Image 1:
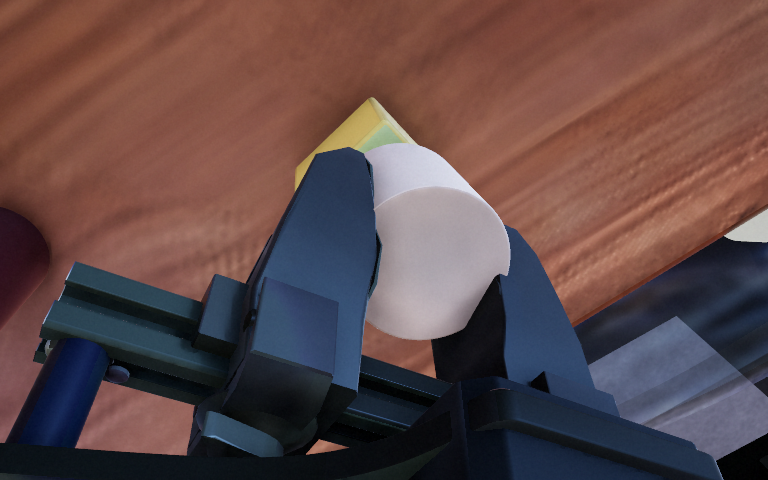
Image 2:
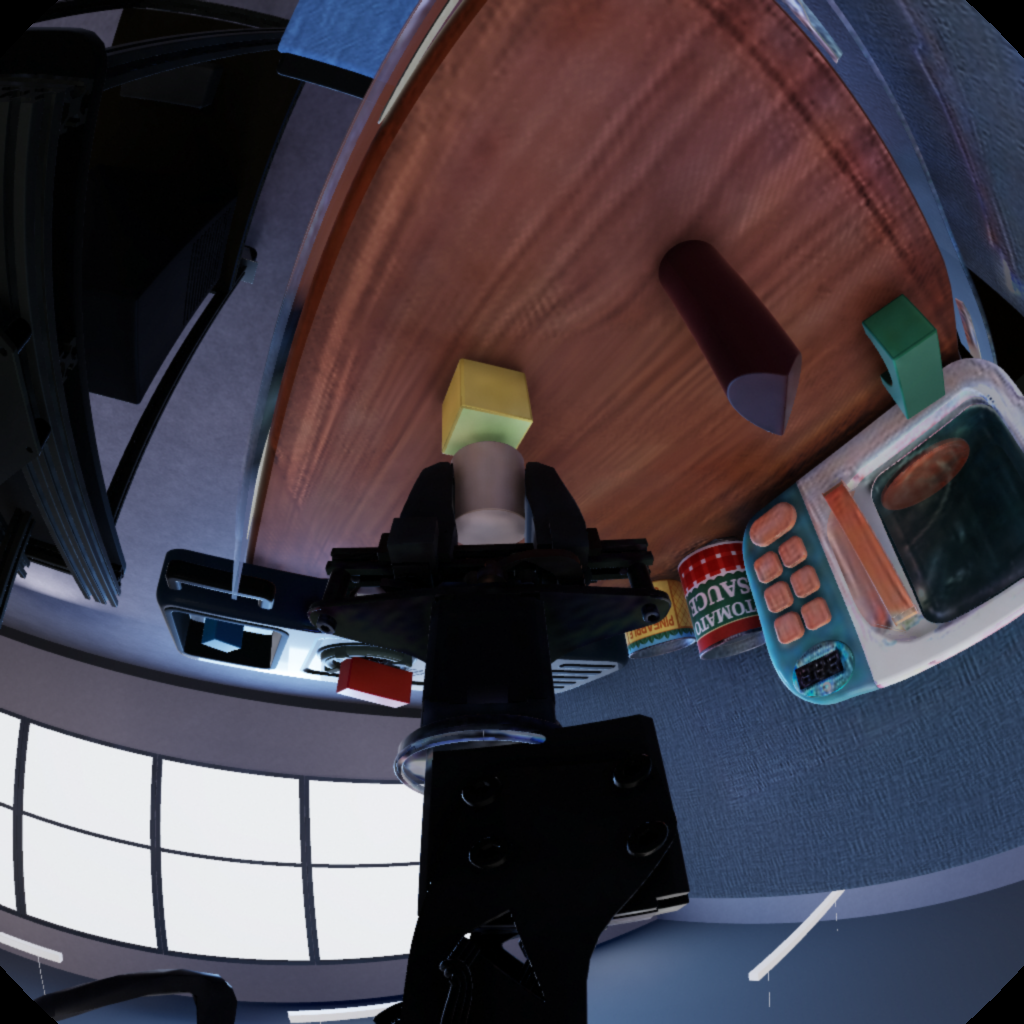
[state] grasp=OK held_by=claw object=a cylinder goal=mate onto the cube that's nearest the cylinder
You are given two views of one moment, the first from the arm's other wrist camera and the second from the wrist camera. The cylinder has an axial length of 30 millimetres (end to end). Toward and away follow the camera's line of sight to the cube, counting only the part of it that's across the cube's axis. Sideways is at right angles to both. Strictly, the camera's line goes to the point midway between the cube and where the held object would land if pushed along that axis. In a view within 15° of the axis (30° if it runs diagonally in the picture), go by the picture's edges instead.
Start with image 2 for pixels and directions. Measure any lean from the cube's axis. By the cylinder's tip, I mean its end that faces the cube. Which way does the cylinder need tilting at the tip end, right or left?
Left
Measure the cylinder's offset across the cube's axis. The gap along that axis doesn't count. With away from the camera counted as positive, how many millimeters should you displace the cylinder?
-3.7 mm
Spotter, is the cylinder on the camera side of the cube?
No
